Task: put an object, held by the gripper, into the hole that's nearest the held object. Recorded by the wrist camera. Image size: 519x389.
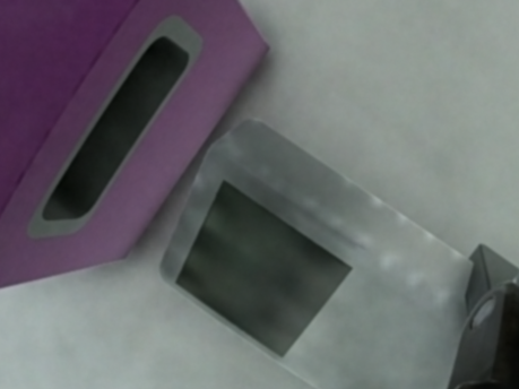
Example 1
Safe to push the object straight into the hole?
No. Roll the object 33.2° clockwise, as seen from its back end. Then guide it straight in.

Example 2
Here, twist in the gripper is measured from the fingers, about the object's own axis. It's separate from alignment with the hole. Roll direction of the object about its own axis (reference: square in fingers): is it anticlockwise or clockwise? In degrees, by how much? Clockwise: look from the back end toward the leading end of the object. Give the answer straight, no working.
anticlockwise, 19.8°

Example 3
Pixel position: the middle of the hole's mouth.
[117, 133]

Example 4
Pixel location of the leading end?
[196, 197]

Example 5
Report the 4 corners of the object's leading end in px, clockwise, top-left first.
[206, 142], [248, 110], [189, 237], [151, 274]

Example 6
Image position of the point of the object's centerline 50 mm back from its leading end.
[394, 332]

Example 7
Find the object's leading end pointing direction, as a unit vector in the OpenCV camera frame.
[-0.83, -0.56, 0.09]

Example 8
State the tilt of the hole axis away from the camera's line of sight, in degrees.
66.8°

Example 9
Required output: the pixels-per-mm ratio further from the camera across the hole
1.8

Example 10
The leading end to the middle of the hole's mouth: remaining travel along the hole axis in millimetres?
23 mm

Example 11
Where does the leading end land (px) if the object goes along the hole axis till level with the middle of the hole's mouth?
[115, 134]

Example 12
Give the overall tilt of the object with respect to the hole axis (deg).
1.9°
